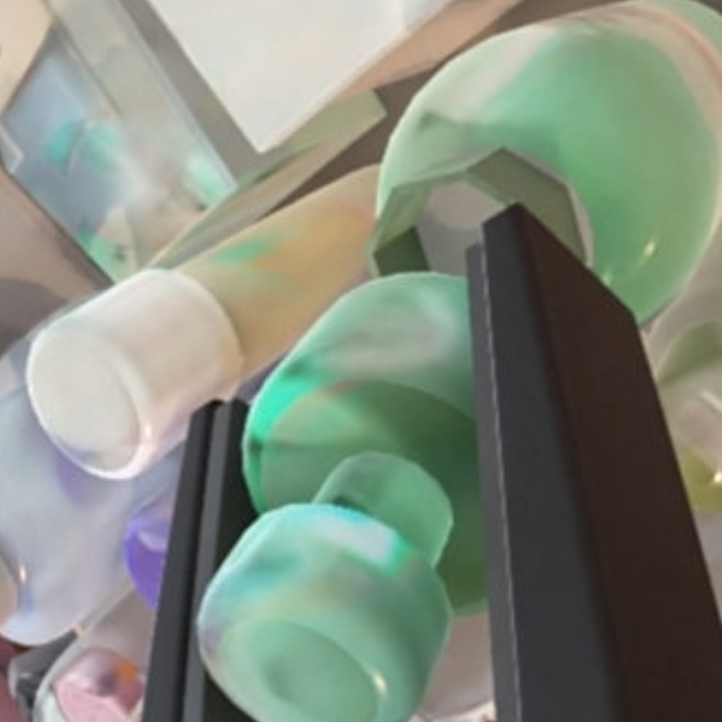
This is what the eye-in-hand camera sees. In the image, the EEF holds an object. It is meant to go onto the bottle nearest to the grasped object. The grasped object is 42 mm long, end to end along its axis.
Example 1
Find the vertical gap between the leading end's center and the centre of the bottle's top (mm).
25

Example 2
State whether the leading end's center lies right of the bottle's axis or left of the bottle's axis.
Right

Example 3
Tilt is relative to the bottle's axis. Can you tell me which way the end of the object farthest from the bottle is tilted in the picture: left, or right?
Right

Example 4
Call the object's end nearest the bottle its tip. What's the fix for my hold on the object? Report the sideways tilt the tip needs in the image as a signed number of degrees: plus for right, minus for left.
7°

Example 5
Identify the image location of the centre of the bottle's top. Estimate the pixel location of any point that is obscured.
x=458, y=270

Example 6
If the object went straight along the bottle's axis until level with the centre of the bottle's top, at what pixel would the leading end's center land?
x=514, y=326

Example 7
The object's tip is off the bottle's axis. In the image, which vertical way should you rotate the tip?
Down

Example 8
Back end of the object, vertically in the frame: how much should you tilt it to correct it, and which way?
3°, up

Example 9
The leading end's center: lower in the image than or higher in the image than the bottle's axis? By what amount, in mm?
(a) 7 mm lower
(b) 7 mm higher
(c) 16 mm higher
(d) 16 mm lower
a

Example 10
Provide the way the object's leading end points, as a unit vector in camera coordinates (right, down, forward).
[0.26, -0.54, 0.80]

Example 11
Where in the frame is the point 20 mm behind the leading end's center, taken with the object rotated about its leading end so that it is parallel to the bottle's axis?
x=359, y=504

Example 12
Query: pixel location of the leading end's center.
x=440, y=410

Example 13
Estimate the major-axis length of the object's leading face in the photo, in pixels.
298

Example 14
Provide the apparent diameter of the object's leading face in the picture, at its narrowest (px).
245
